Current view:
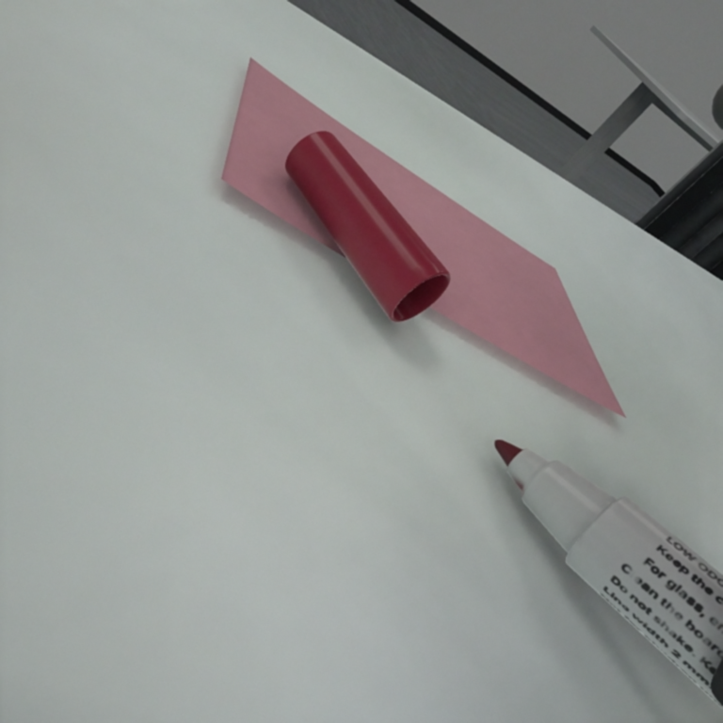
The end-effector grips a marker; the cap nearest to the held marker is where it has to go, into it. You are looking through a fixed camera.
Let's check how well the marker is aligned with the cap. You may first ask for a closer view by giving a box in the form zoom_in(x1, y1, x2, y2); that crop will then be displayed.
zoom_in(270, 140, 680, 550)
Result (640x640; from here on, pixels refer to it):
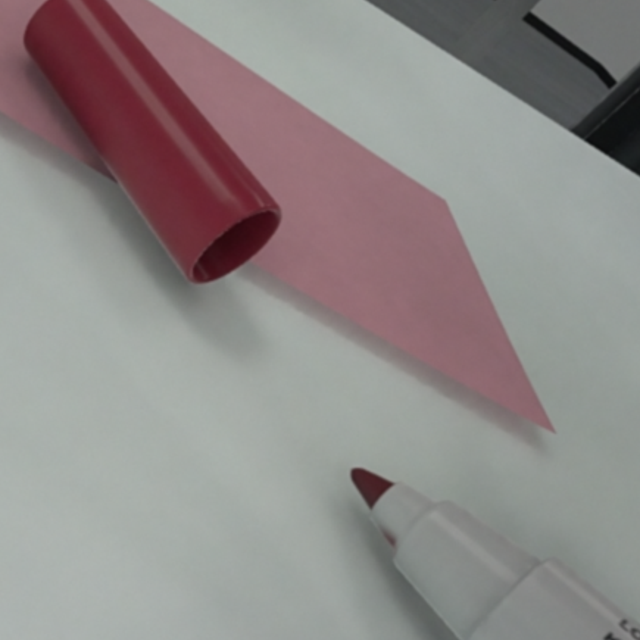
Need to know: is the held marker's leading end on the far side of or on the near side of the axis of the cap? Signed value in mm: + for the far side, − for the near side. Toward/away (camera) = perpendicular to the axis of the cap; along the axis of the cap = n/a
2.3
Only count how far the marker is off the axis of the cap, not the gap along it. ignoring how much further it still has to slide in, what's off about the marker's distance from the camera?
it's too far
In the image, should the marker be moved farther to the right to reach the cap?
Yes
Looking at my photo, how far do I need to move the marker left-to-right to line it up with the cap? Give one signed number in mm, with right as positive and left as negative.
+5.5 mm
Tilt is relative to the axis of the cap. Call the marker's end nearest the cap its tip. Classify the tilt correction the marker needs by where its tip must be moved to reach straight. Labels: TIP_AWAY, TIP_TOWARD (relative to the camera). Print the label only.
TIP_TOWARD
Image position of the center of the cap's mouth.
[235, 247]
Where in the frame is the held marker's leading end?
[350, 468]
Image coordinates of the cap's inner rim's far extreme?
[245, 261]
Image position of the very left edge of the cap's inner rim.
[194, 278]
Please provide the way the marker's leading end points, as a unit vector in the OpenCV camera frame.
[-0.64, -0.59, 0.49]
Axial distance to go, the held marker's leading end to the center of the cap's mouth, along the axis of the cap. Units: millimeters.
32.2 mm
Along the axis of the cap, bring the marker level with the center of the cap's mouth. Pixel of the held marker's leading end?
[206, 276]
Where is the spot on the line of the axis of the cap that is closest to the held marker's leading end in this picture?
[384, 440]
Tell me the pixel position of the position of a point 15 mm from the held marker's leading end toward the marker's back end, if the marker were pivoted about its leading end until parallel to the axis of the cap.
[424, 567]
